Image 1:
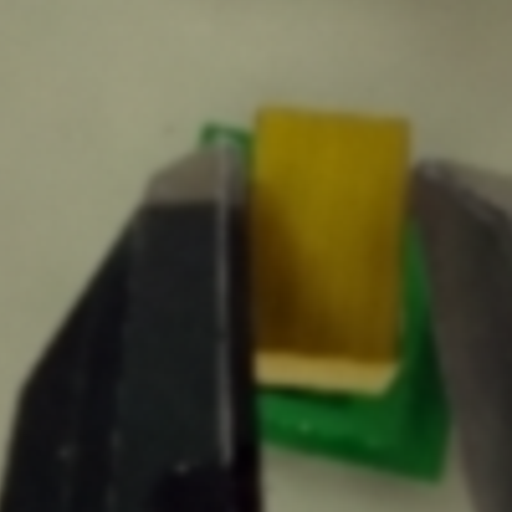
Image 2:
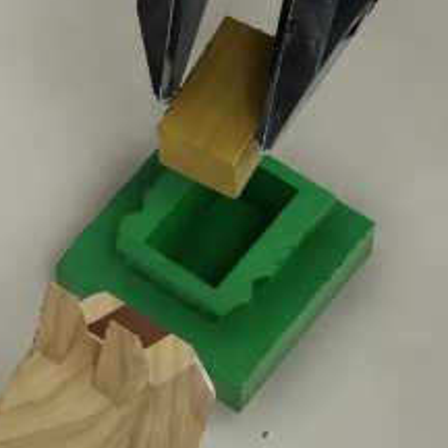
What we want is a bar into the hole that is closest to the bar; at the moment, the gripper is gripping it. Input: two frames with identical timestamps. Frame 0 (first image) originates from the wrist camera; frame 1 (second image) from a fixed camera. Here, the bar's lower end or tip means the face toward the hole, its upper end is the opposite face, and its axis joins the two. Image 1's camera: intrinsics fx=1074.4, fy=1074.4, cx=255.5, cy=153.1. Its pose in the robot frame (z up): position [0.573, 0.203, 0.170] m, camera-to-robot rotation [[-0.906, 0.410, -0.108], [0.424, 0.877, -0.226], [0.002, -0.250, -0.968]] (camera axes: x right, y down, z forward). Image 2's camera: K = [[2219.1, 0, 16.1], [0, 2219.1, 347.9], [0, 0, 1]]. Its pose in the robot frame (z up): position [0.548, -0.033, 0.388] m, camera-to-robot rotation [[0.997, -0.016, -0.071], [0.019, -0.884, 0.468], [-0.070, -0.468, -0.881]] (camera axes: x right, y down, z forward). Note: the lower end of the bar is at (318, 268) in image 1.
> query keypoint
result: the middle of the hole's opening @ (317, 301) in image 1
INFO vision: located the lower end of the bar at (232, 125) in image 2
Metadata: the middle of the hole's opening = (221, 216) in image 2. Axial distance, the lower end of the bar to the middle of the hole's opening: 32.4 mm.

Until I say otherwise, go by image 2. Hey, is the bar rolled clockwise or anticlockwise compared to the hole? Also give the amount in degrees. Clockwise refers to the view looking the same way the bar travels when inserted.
7.1 degrees anticlockwise
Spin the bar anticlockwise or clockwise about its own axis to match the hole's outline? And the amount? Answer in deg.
7.1 degrees clockwise
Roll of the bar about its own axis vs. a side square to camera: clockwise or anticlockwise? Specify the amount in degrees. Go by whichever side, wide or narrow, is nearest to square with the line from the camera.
32.1 degrees clockwise
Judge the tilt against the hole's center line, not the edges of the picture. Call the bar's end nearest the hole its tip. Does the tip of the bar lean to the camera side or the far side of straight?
It leans to the far side, by 7.2°.
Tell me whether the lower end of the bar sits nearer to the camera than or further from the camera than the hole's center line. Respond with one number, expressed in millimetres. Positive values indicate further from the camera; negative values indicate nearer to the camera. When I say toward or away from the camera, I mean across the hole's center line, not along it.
-0.5
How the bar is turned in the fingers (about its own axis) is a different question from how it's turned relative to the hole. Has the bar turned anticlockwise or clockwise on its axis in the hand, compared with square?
clockwise
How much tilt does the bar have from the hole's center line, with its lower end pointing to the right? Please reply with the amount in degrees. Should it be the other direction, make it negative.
2.2
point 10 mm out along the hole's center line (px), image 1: (321, 292)
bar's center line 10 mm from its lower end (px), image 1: (323, 241)
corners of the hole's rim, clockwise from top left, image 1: (276, 193), (398, 219), (359, 415), (233, 386)
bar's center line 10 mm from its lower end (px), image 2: (230, 99)
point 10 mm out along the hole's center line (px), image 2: (222, 188)
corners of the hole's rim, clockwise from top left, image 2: (227, 144), (300, 190), (215, 290), (141, 242)
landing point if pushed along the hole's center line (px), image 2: (229, 218)
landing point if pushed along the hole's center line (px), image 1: (305, 302)
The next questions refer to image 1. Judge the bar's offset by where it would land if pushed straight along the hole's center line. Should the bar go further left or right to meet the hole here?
right
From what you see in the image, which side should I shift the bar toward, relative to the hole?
The right
